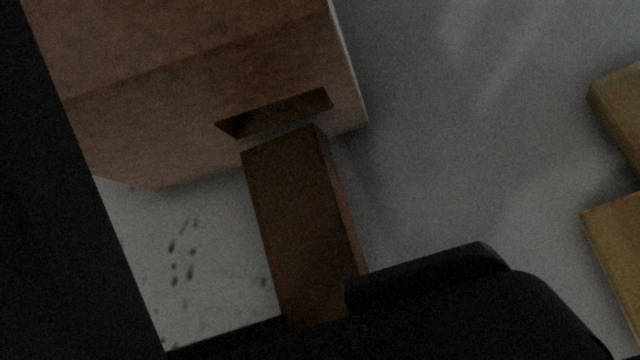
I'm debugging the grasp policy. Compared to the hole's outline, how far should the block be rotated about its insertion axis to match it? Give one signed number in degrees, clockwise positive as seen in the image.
7°

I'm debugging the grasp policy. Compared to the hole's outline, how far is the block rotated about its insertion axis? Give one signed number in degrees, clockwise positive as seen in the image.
-7°

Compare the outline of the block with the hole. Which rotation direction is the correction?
Clockwise

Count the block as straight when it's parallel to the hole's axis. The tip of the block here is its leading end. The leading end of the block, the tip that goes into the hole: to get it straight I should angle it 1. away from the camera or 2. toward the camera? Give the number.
2

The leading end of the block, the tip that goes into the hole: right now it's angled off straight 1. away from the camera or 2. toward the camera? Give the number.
1

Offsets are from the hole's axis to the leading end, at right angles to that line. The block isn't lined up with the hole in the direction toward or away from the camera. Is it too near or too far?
Too far

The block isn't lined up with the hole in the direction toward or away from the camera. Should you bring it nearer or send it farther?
Nearer

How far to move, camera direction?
14.1 mm toward the camera.

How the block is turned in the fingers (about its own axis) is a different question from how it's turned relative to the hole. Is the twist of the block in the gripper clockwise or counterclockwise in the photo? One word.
counterclockwise

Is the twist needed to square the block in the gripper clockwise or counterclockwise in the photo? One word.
clockwise

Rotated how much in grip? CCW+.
+8°
